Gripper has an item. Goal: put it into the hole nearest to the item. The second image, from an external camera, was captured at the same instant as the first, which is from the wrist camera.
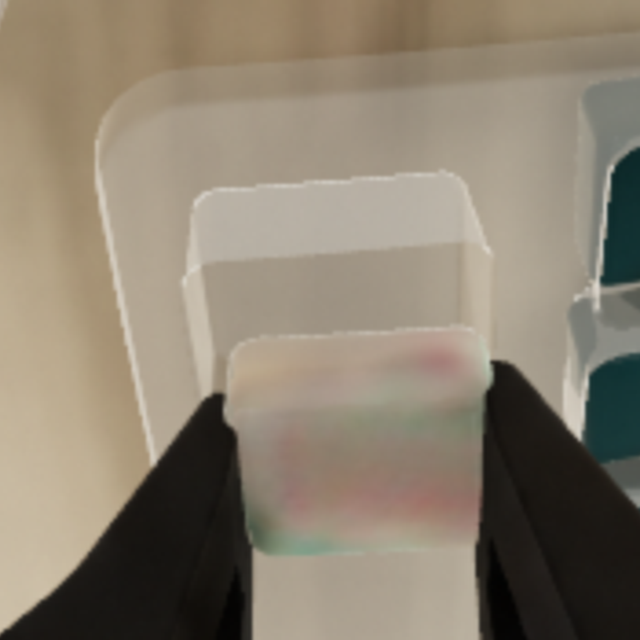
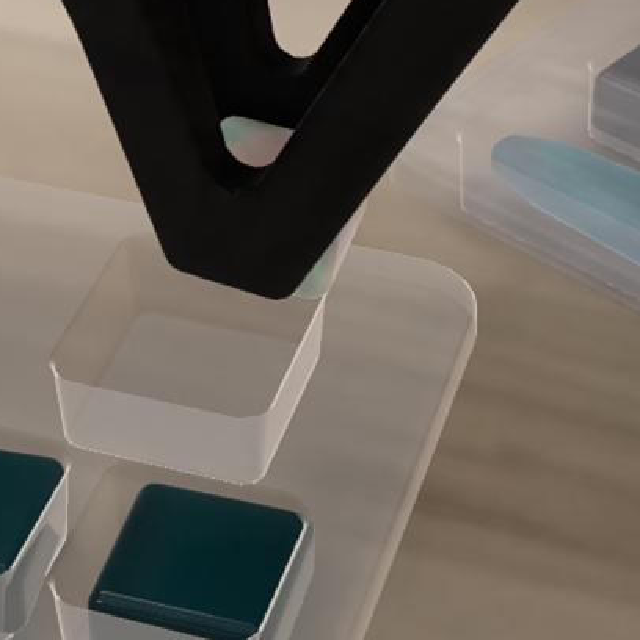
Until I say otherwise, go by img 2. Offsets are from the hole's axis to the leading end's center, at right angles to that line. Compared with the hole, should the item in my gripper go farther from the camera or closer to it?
It should go farther from the camera.
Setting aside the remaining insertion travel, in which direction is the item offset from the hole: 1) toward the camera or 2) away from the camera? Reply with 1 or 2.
1
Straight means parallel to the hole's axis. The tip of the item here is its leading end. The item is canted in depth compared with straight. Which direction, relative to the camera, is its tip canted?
Toward the camera
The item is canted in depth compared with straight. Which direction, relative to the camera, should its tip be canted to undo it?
Away from the camera
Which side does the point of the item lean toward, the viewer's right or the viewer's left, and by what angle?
The viewer's left, 7.3°
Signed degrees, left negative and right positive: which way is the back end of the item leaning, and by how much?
+7.3°
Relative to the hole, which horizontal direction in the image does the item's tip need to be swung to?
Right
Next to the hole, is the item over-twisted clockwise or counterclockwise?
counterclockwise
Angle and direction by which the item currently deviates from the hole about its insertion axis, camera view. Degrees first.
2.2° counterclockwise
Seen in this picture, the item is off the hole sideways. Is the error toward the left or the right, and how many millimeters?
Toward the right, 8.8 mm
